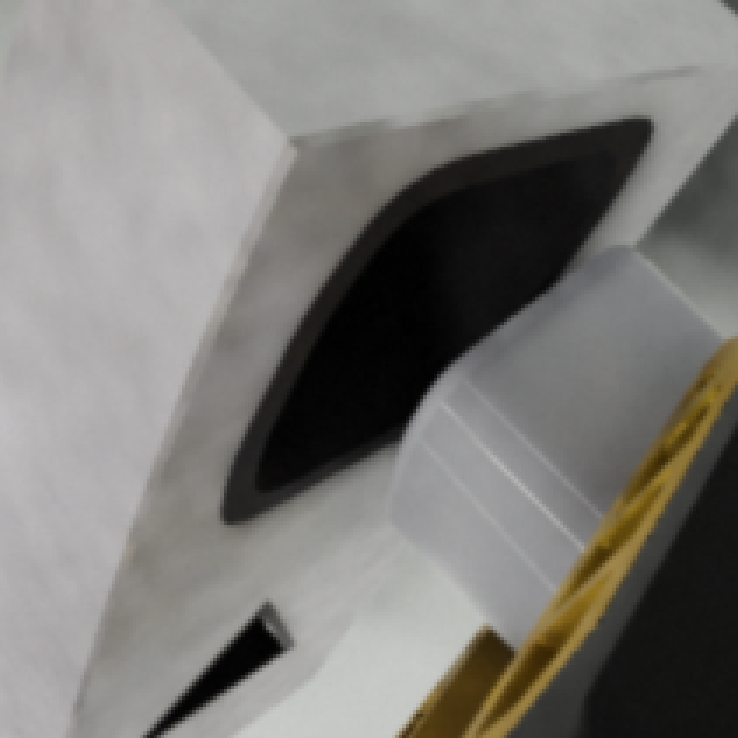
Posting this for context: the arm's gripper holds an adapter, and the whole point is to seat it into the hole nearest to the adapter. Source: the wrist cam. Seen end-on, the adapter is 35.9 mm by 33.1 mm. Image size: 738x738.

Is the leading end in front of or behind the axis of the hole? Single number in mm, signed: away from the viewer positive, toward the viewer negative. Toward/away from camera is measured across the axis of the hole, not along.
16.3
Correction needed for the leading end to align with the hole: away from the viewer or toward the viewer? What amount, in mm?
toward, 16.3 mm
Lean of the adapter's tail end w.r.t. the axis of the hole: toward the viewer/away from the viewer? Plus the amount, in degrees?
away, 2.2°
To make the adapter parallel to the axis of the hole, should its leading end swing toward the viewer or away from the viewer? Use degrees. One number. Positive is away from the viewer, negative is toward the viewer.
2.2
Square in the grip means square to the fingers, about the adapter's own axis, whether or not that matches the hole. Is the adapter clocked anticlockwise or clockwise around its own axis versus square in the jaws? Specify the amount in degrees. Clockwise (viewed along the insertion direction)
anticlockwise, 14.9°
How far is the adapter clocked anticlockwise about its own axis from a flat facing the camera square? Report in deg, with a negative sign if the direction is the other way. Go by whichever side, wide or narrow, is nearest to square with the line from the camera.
-29.3
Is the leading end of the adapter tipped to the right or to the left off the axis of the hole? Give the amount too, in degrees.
left, 1.9°
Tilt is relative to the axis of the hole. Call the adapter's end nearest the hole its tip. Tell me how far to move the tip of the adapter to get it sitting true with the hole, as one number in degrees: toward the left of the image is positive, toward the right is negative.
-1.9°
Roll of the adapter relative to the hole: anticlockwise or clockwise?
anticlockwise
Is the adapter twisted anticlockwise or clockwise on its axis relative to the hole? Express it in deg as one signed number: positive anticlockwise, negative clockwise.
20.2
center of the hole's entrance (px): [435, 323]
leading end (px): [494, 379]
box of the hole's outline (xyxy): [255, 152, 615, 492]
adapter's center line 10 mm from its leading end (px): [557, 444]
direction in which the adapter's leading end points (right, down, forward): [-0.70, -0.71, 0.08]
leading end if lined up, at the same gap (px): [462, 352]
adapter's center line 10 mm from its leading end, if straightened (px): [555, 445]
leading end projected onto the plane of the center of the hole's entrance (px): [470, 353]
